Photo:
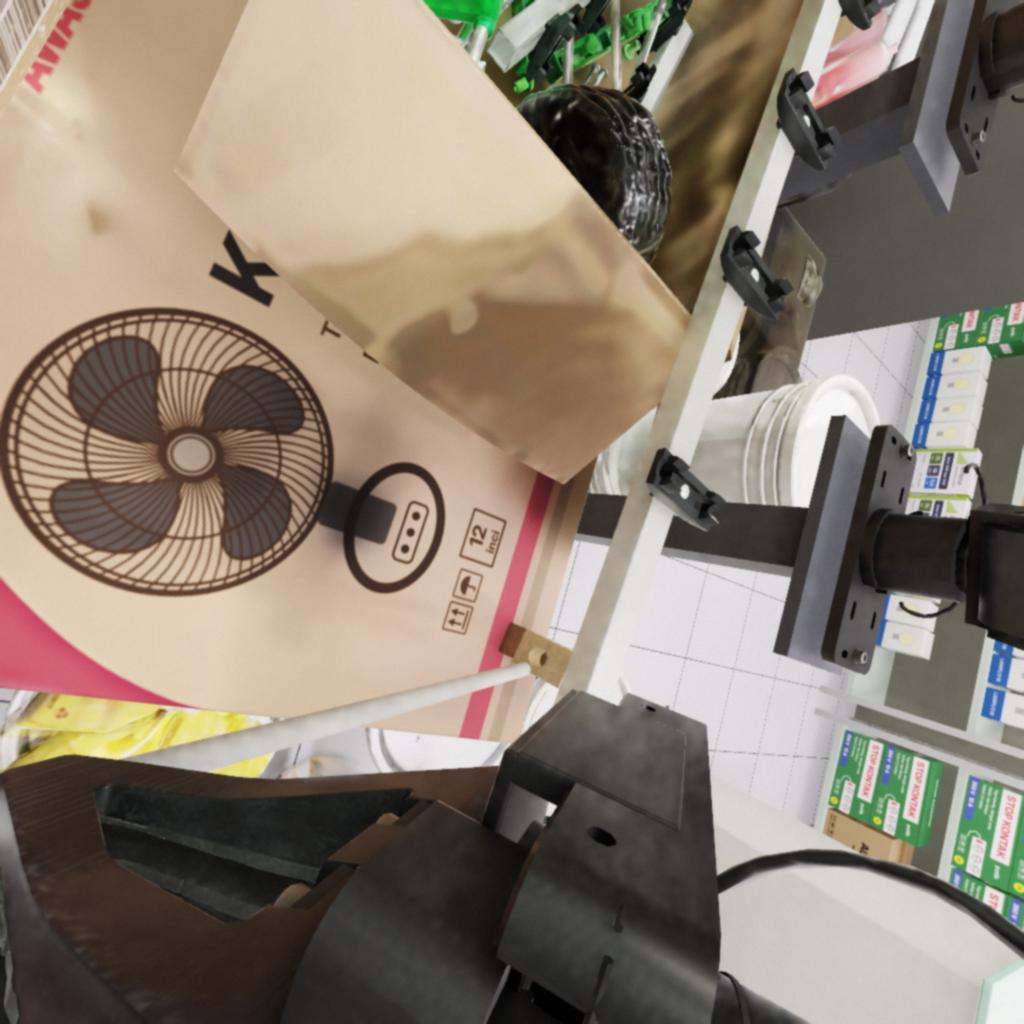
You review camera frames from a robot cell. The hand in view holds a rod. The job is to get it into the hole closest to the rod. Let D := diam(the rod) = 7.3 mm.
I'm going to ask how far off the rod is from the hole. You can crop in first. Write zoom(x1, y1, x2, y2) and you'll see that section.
zoom(480, 620, 580, 720)
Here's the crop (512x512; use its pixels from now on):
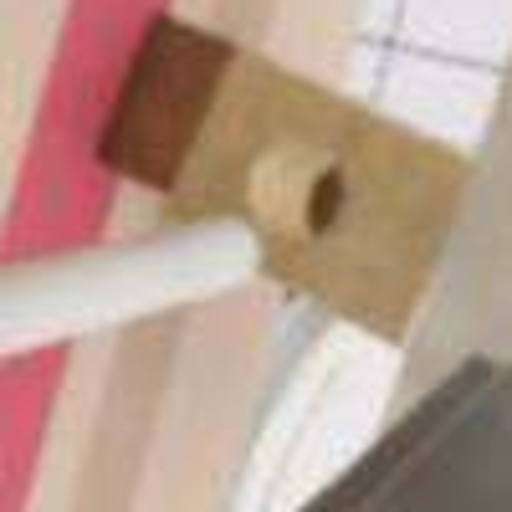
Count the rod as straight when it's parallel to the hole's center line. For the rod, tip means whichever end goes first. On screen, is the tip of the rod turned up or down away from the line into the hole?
up
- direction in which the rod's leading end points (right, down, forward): [0.41, 0.15, 0.90]
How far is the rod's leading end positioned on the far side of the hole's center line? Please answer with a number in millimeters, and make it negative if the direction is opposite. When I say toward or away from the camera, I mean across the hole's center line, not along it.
+2.9
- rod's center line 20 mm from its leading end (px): (145, 272)
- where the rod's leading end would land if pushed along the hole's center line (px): (249, 258)
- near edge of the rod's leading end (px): (257, 260)
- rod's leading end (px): (226, 251)
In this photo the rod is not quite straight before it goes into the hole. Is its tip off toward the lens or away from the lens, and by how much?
Away from the lens, 6°
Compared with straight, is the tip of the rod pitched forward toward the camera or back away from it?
The tip is pitched back away from the camera.
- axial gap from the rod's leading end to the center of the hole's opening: 5.9 mm
